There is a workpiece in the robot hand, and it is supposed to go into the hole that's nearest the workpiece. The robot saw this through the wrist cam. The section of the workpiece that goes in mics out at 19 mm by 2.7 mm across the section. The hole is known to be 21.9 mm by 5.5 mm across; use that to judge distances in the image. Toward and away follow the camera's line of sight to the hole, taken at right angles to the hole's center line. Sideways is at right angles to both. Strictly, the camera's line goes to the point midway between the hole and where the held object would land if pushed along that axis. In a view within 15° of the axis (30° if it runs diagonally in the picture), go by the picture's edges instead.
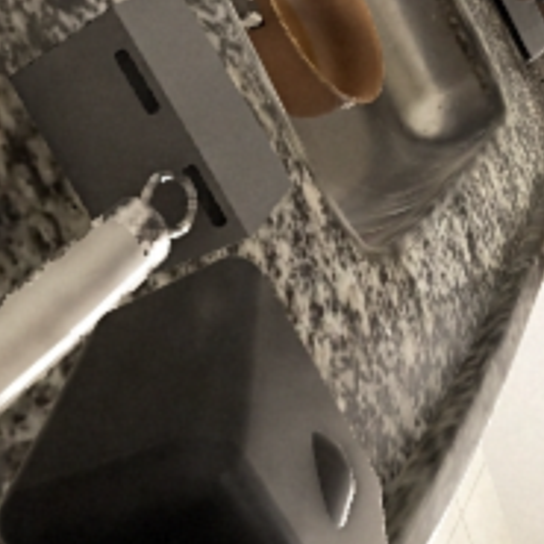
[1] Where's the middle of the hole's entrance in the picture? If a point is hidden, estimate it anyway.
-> (204, 196)
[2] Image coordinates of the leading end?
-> (191, 183)
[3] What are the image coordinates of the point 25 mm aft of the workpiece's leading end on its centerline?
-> (144, 226)
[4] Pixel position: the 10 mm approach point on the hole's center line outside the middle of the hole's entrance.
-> (190, 210)
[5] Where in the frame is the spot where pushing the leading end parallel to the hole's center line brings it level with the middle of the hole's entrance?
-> (191, 182)
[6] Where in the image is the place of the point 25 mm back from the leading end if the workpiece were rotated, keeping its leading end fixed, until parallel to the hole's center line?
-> (151, 219)
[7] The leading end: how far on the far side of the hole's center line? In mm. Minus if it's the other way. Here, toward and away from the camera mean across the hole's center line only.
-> 0
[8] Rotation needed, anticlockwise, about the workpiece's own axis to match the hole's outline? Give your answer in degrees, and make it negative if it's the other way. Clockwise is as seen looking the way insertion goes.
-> 2
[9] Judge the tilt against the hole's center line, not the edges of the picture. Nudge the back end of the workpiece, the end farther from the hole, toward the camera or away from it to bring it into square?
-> Toward the camera
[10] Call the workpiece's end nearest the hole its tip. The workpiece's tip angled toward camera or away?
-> toward
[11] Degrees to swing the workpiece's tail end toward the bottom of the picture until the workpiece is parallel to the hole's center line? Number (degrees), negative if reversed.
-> 0
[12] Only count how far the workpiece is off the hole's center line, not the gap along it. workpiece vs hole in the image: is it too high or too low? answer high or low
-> high
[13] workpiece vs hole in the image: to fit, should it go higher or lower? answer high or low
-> low
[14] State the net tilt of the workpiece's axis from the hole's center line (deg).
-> 8°
